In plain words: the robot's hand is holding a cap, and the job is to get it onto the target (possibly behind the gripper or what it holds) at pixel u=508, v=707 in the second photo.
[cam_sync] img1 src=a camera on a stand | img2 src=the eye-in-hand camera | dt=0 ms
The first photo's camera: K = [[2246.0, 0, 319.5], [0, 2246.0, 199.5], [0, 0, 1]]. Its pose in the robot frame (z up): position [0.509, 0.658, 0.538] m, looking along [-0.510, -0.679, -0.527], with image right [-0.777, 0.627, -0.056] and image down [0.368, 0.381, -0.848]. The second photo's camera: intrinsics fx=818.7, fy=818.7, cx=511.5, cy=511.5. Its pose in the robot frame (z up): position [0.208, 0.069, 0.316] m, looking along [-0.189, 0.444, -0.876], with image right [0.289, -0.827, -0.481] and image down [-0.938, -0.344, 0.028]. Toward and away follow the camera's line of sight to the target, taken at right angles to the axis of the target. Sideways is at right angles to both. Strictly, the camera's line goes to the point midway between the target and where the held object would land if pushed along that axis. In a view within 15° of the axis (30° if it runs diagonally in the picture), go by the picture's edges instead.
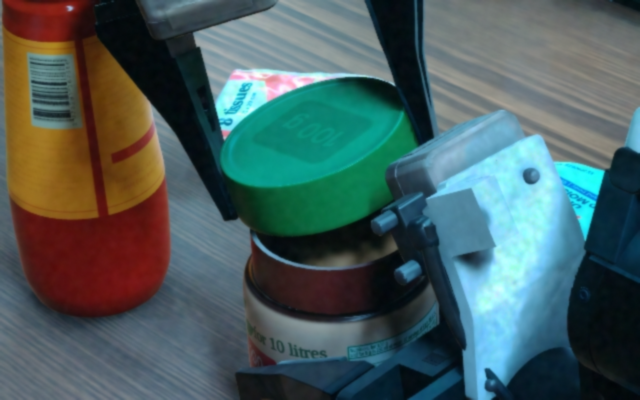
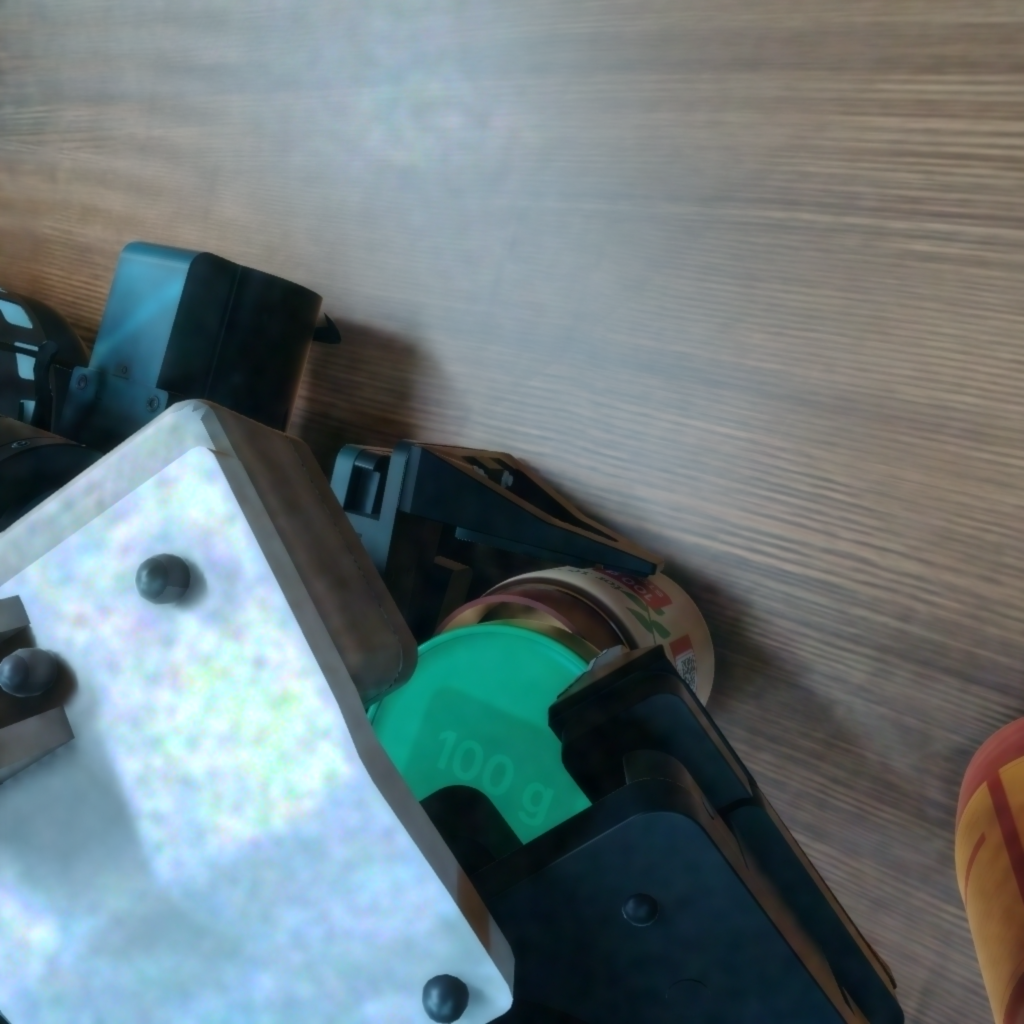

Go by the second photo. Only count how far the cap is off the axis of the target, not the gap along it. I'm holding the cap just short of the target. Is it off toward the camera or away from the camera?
It's off toward the camera.

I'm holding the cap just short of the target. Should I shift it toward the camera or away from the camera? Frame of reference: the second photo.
I should shift it away from the camera.

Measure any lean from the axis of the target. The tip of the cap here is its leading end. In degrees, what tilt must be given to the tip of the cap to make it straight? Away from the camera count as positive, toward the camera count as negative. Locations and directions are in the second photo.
-15°

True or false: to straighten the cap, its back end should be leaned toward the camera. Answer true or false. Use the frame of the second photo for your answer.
false

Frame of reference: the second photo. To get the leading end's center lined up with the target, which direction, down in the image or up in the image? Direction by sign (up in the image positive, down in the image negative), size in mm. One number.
11.5
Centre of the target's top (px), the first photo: [336, 220]
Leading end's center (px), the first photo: [329, 177]
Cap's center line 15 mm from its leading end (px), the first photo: [315, 141]
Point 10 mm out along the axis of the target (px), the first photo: [334, 195]
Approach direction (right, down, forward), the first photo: [0.06, 0.85, 0.53]
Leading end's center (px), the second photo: [515, 756]
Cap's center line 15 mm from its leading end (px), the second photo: [497, 769]
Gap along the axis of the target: 10.0 mm
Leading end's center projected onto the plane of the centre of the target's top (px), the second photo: [533, 745]
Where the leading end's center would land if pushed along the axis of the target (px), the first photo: [331, 202]

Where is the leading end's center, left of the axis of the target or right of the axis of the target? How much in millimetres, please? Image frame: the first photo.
Left, 1.4 mm
